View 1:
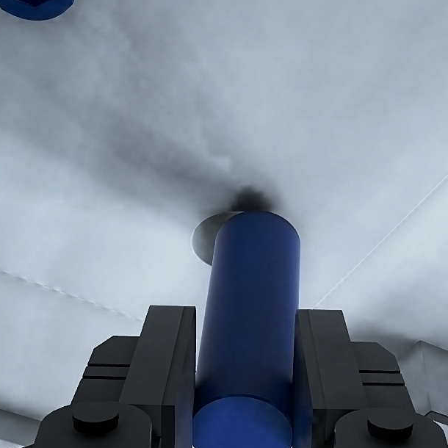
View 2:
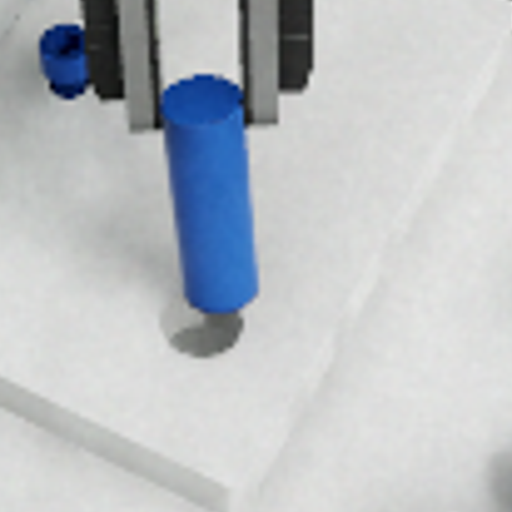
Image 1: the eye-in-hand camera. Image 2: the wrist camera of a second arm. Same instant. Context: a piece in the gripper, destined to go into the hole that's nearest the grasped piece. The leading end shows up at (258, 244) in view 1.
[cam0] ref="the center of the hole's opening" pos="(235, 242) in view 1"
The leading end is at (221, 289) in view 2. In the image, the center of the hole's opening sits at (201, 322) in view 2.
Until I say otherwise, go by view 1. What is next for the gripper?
Swing the piece's tail end 4 degrees right and 12 degrees to the far side, pivoting on its leading end. Move the piece 4.3 mm left and 4.7 mm to the far side. Then push it straight in.
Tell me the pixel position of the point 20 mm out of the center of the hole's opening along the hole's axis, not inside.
(236, 323)
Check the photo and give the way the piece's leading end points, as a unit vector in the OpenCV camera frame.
[0.04, -0.57, 0.82]
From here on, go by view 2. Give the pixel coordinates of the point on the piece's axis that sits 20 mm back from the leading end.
(213, 216)
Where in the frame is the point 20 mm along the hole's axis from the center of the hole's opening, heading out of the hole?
(201, 266)
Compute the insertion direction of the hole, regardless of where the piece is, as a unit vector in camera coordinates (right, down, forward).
[0.00, 0.63, 0.78]
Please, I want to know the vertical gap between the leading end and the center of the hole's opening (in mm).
4.9 mm
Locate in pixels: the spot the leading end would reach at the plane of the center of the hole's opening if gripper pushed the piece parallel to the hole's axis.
(220, 302)
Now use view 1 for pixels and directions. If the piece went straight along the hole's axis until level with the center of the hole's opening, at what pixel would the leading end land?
(257, 225)
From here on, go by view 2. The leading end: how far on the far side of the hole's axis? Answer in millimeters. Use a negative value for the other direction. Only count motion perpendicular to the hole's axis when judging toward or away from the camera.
5.0
